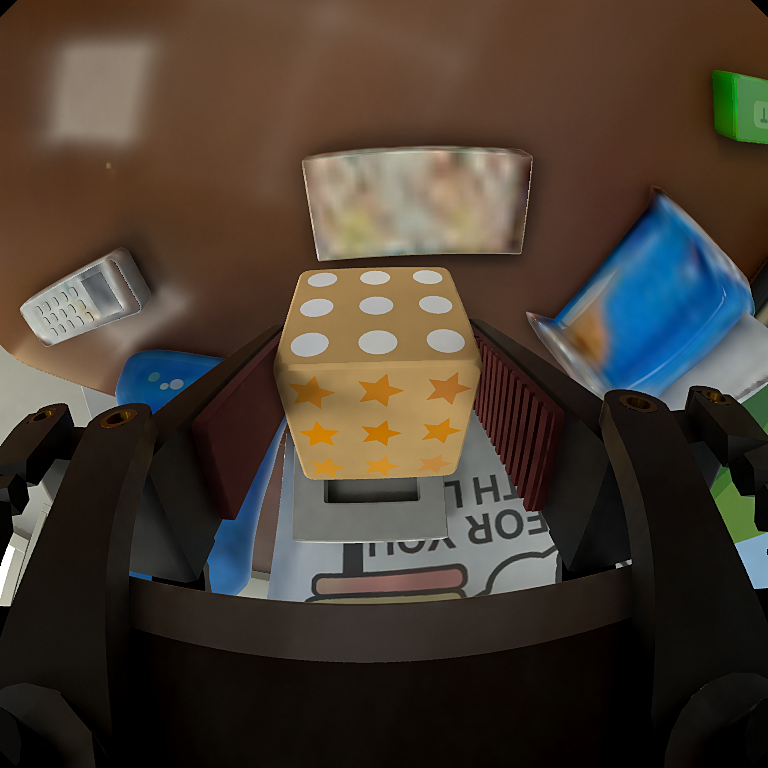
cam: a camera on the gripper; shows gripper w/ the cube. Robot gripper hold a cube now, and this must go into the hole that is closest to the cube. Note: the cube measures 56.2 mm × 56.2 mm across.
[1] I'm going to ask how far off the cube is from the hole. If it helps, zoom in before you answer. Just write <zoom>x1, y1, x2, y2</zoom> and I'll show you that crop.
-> <zoom>230, 280, 570, 620</zoom>
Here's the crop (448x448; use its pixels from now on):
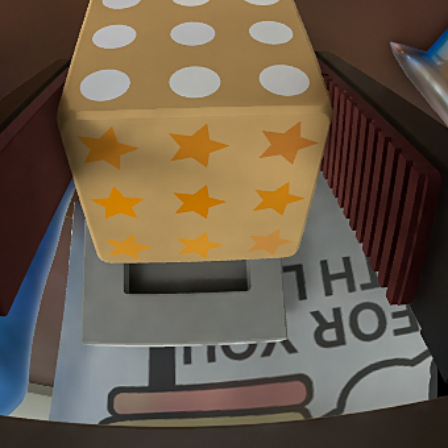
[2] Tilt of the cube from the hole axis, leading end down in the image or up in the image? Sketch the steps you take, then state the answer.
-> Leading end at (195, 186)
50 mm back along its center line: (193, 54)
If it were straight, that would be at (192, 107)
The difference has a component of 58.7 px up in the image
At about 3.59 px/mm, that's 58.7 / 3.59 = 16.4 mm
Its tail end leans asin(16.4 / 50) = 19° that way, so its leading end points down in the image
Final answer: down
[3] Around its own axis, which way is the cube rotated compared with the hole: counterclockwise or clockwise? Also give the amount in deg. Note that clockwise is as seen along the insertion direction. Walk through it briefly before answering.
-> Across its leading end, its midline runs from (107, 189) to (283, 183)
Matched to the hole, that would run from (107, 188) to (283, 184)
So it's rolled about 0°
Final answer: 0°
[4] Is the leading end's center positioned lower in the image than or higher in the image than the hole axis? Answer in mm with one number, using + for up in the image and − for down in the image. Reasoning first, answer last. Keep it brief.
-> Leading end at (195, 186), hole at (185, 232)
Gap along the axis ≈ 72.4 mm
Pushed straight in, it lands at (198, 242)
Its miss has a component of 10.4 px down in the image
Scale that way ≈ 2.1 px/mm
Offset = 10.4 / 2.1 = 5.0 mm
Final answer: -5.0
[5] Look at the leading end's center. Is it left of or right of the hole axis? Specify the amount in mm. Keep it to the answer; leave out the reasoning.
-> 5.8 mm right
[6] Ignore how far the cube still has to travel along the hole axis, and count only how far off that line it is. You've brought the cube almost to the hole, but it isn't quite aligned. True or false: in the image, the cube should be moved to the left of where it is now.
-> True
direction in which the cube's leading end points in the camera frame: [0.00, 0.71, 0.70]
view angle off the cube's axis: 40°
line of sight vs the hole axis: 15°
